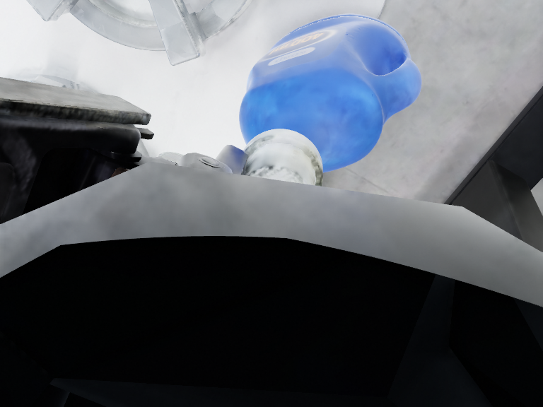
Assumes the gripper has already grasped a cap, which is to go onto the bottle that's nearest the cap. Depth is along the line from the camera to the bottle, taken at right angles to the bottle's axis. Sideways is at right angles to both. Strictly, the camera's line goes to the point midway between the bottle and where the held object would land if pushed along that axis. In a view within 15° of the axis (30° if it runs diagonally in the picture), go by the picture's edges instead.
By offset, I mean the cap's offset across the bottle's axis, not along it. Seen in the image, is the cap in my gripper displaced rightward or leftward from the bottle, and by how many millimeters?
Leftward, 3.6 mm
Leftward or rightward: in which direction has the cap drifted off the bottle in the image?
Leftward
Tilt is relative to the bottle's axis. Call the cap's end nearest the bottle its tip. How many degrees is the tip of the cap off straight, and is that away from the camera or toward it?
8°, away from the camera
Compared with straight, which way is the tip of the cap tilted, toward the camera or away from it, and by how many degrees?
Away from the camera, 8°
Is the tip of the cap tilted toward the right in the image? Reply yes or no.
no
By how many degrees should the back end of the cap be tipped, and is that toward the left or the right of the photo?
5°, toward the left.
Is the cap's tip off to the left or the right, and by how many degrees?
The left, 5°
